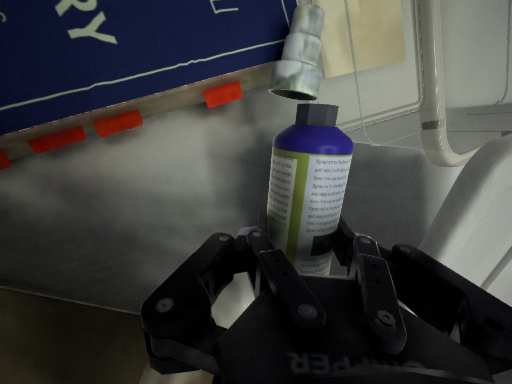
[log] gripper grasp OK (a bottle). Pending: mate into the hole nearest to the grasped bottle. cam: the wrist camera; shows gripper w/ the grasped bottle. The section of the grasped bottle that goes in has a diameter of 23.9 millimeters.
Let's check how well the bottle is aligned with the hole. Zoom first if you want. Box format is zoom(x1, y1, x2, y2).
zoom(240, 40, 410, 210)
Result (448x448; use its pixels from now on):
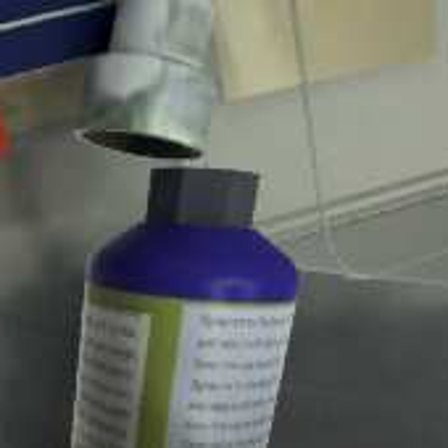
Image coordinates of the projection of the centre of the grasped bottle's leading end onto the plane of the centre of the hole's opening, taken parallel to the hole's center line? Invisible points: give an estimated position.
(207, 156)
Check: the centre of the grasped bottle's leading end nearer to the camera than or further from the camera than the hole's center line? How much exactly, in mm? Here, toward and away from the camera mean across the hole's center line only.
Hard to tell from this view: probably between 6.0 mm nearer and 9.0 mm further. I'd look again from closer, or from another side.
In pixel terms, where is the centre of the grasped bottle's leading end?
(203, 172)
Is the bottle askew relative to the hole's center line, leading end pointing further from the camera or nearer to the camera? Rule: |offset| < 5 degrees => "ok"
ok
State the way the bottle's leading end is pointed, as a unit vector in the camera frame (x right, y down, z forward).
[0.06, -0.95, -0.31]
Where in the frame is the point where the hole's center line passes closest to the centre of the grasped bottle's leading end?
(133, 161)
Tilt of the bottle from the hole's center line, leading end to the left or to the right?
Left
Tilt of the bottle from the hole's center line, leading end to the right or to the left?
Left
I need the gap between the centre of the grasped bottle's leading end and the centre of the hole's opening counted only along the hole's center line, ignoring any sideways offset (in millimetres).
3.7 mm
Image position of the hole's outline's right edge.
(194, 154)
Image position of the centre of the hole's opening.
(137, 145)
